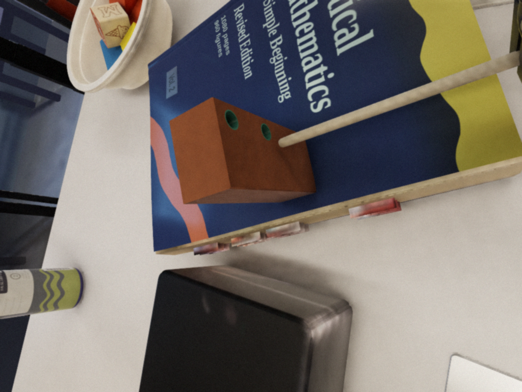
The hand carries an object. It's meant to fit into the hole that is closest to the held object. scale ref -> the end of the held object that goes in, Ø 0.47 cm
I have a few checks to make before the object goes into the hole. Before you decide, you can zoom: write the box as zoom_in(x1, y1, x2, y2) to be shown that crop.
zoom_in(230, 90, 330, 190)
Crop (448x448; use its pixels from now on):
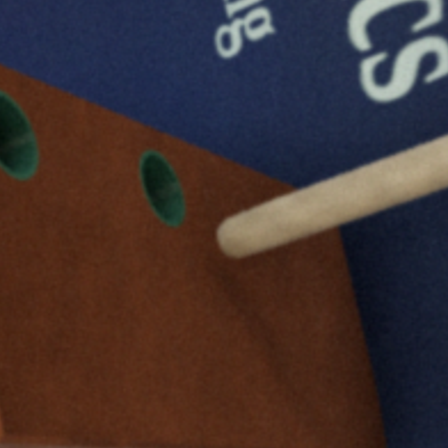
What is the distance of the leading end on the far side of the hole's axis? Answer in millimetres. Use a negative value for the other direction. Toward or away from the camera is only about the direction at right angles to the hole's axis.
+4
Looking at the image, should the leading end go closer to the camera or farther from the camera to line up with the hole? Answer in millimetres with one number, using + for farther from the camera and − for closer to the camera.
-4
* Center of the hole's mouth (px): (162, 188)
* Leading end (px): (224, 241)
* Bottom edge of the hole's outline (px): (175, 222)
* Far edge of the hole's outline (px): (177, 183)
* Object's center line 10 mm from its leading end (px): (310, 210)
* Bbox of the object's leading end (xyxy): [214, 221, 233, 261]
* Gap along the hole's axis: 2 mm
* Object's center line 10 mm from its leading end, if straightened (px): (307, 209)
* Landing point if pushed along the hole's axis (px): (206, 248)
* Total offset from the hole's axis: 9 mm
